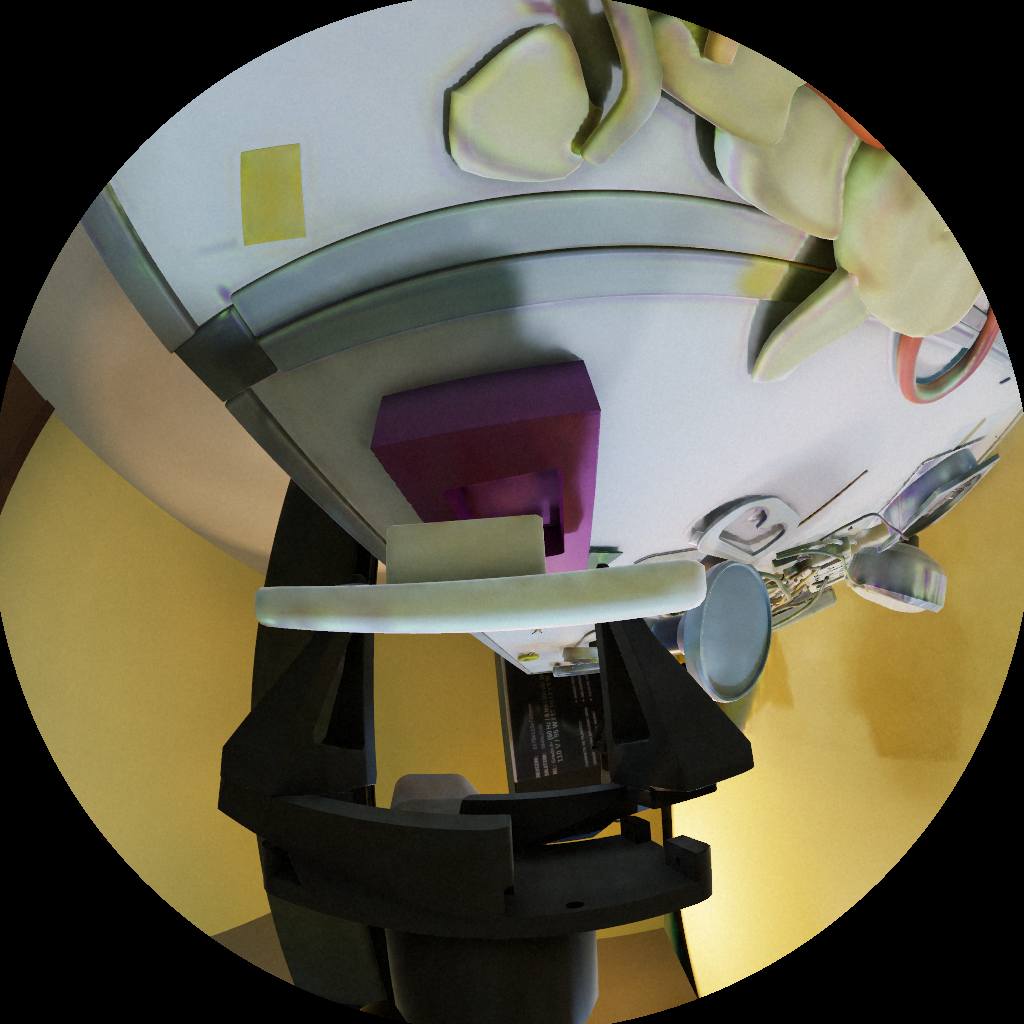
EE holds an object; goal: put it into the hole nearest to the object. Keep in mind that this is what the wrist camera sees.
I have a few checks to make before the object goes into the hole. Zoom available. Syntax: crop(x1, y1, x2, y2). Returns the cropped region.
crop(280, 300, 700, 720)
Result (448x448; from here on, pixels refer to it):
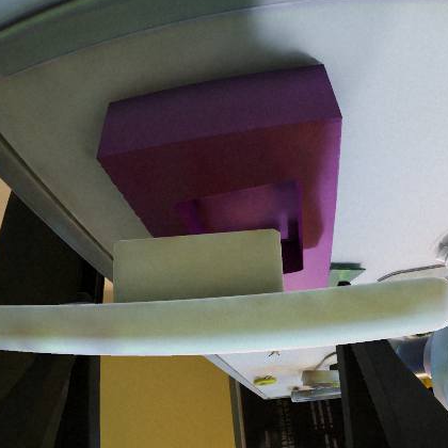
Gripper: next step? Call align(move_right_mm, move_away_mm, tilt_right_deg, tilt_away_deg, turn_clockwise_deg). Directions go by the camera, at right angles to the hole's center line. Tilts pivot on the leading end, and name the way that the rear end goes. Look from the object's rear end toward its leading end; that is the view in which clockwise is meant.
align(12.9, 20.6, 0, -12, -7)
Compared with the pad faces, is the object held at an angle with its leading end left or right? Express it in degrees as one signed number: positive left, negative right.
1
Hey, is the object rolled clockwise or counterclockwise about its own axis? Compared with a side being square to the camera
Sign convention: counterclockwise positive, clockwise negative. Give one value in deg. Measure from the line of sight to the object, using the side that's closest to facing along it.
6
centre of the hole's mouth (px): (250, 243)
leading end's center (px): (208, 262)
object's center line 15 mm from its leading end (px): (211, 317)
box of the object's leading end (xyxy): [118, 223, 274, 283]
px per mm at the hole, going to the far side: 1.4
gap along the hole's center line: 16 mm
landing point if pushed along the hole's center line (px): (207, 213)
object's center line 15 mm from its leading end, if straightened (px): (210, 315)
